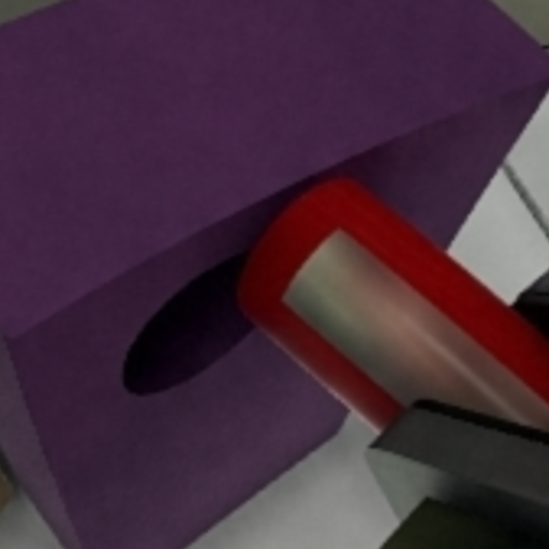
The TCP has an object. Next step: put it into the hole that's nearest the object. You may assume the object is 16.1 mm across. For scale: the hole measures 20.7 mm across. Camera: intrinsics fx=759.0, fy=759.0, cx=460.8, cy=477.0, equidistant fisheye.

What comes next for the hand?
Swing the object's back end 7.6 degrees to the left and 3.3 degrees further from the camera, pivoting on its leading end. Shift the object 11 mm to the left and 3 mm further from the camera. Then slide it straight in.
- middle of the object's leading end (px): [299, 247]
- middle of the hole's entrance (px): [208, 323]
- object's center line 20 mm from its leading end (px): [459, 383]
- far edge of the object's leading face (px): [316, 275]
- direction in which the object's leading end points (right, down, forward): [-0.75, -0.66, 0.06]
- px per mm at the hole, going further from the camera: 3.8
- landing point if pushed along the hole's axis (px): [290, 237]
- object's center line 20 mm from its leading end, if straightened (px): [438, 406]
